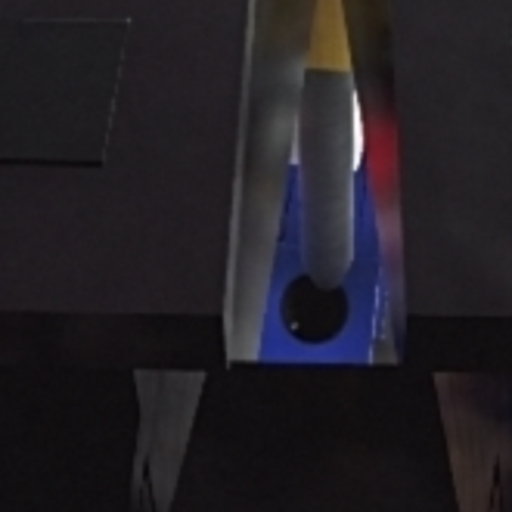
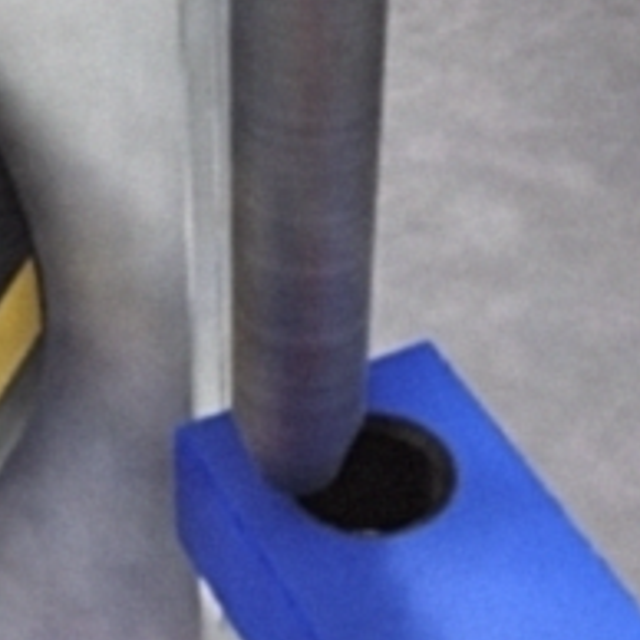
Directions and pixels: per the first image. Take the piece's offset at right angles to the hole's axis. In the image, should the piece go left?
Yes
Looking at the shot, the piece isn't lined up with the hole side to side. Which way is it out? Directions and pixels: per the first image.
Right
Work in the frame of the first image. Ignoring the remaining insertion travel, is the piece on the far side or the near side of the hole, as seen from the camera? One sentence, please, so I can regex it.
It is on the far side.
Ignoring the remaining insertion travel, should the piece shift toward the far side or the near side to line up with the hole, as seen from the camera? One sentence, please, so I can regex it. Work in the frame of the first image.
It should shift toward the near side.
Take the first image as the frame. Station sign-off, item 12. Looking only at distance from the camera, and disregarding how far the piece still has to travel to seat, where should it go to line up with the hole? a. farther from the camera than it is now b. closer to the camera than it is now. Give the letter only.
b
